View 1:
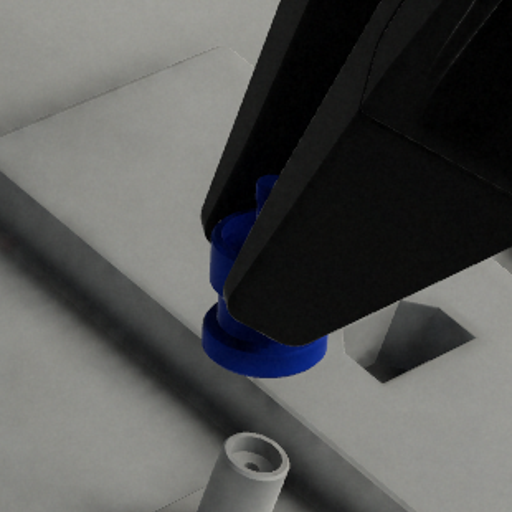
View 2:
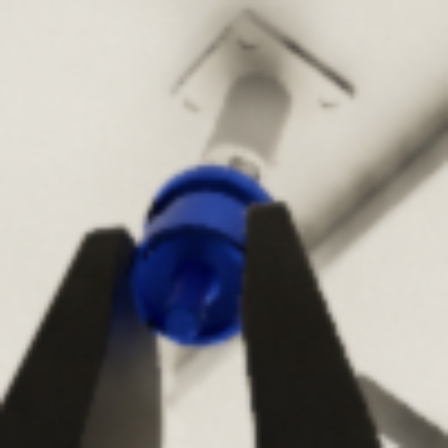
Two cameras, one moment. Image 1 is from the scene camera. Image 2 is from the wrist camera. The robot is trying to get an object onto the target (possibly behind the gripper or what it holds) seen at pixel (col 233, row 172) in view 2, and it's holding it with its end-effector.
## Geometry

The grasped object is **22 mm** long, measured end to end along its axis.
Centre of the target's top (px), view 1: (256, 454)
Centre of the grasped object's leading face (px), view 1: (264, 346)
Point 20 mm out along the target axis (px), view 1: (307, 326)
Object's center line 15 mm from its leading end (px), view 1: (269, 235)
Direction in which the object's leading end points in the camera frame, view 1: [-0.06, 0.85, 0.52]
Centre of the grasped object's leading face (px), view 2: (214, 226)
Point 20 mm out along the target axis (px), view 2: (191, 283)
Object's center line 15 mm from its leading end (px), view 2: (192, 288)
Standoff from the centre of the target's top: 14 mm
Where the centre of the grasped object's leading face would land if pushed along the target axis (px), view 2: (243, 148)
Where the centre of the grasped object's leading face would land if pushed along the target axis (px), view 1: (228, 438)
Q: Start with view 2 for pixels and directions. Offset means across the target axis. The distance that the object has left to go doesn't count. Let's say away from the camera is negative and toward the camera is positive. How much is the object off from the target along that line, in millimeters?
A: +4 mm
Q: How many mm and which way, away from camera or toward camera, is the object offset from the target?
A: 4 mm toward the camera.
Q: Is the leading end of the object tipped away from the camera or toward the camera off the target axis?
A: Away
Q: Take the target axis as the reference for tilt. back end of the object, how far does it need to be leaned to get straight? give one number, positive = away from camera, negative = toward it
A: +16°
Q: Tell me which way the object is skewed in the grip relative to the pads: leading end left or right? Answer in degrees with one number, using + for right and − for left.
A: 0
